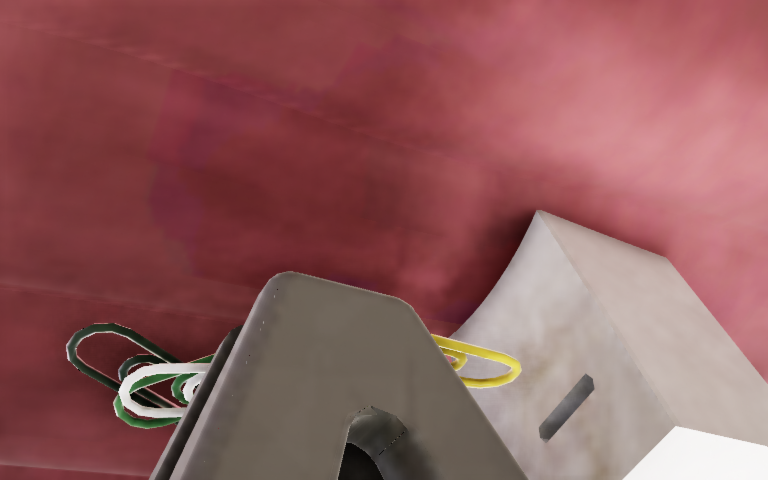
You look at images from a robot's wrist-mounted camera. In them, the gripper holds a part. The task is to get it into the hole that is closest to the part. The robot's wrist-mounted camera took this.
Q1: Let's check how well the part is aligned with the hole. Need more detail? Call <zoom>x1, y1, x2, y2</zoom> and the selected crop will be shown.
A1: <zoom>420, 250, 650, 480</zoom>
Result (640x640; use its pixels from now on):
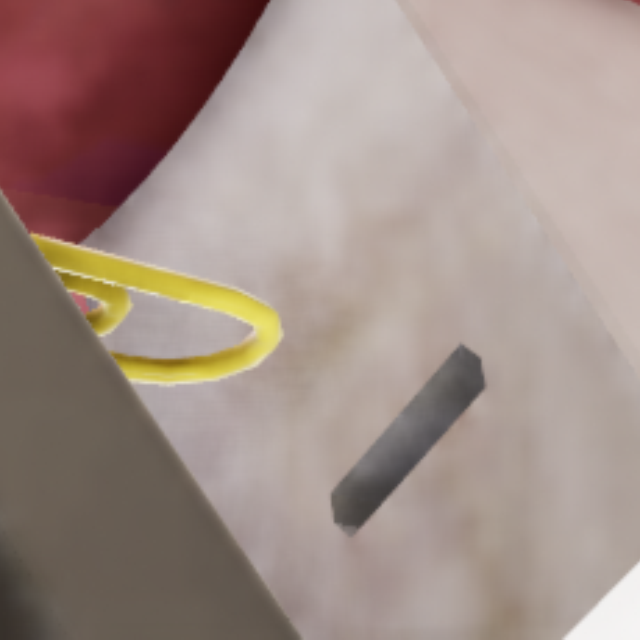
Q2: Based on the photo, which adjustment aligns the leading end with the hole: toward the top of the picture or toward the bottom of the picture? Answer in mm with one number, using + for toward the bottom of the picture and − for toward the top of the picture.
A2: 2.0
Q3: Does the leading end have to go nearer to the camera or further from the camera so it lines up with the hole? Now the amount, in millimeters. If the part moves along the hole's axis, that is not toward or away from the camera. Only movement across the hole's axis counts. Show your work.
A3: Leading end at (261, 356), hole at (405, 442)
Gap along the axis ≈ 2.2 mm
Pushed straight in, it lands at (305, 366)
Its miss has a component of 112.6 px further from the camera
Scale that way ≈ 17.49 px/mm
Offset = 112.6 / 17.49 = 6.4 mm
So: Nearer, 6.4 mm
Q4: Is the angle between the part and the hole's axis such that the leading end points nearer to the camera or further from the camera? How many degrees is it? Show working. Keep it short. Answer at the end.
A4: Leading end at (261, 356)
10 mm back along its center line: (50, 303)
If it were straight, that would be at (53, 307)
The difference has a component of 4.3 px further from the camera
At about 14.69 px/mm, that's 4.3 / 14.69 = 0.3 mm
Its tail end leans asin(0.3 / 10) = 2° that way, so its leading end points nearer to the camera
So: Nearer, 2 degrees
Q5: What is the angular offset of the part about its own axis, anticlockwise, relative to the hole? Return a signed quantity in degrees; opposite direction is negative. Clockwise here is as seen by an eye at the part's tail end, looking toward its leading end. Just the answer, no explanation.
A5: -23
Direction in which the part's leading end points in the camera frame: [0.86, 0.27, 0.43]
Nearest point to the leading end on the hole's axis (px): (359, 432)
